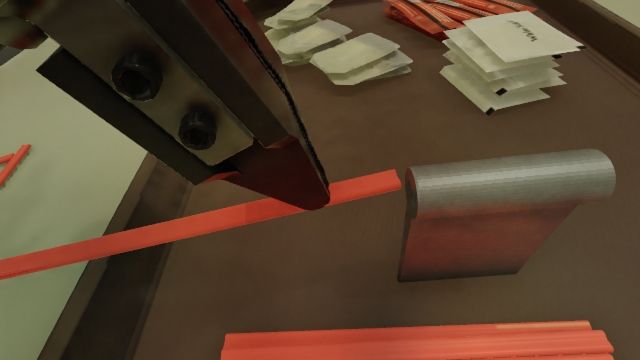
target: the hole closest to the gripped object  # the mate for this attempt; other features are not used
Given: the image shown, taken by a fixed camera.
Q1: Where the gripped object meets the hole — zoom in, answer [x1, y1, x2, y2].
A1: [320, 110, 440, 230]
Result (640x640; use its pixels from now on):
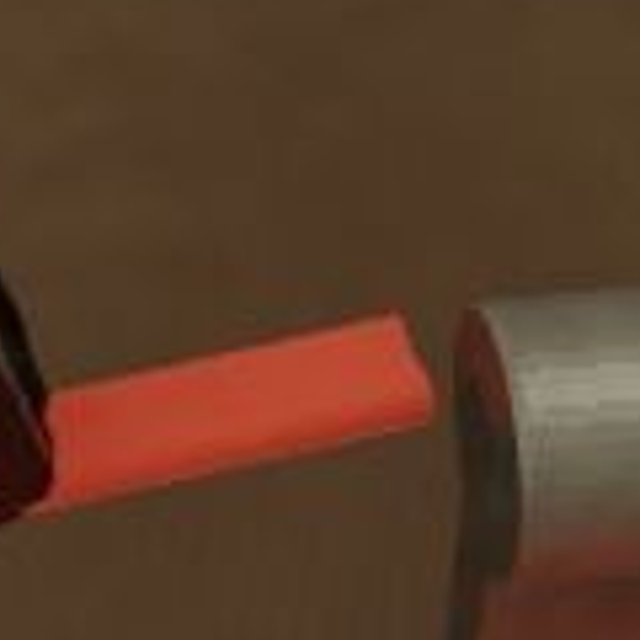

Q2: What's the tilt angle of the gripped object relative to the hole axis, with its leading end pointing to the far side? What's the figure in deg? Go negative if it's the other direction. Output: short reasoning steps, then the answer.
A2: If it were straight, the gripped object would be seen about 80° from end-on
It's seen about 77° from end-on
Its back end leans 80 - 77 = 3° to the near side, so its leading end points to the far side
So: +3

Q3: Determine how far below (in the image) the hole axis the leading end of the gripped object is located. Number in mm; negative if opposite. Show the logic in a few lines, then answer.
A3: Leading end at (413, 367), hole at (484, 444)
Gap along the axis ≈ 3.0 mm
Pushed straight in, it lands at (472, 361)
Its miss has a component of 83.4 px toward the top of the picture
Scale that way ≈ 19.52 px/mm
Offset = 83.4 / 19.52 = 4.3 mm
So: -4.3

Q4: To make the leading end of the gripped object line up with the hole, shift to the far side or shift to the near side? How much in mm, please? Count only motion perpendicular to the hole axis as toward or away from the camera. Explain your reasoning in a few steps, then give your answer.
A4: Leading end at (413, 367), hole at (484, 444)
Gap along the axis ≈ 3.0 mm
Pushed straight in, it lands at (472, 361)
Its miss has a component of 2.9 px to the far side
Scale that way ≈ 4.22 px/mm
Offset = 2.9 / 4.22 = 0.7 mm
So: 0.7 mm to the near side

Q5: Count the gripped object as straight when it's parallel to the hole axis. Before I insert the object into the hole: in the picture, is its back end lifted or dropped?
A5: Dropped

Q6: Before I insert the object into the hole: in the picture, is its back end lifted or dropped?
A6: Dropped
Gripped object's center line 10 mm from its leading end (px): (224, 410)
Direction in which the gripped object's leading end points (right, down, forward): [0.97, -0.22, -0.02]
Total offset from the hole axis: 4.3 mm
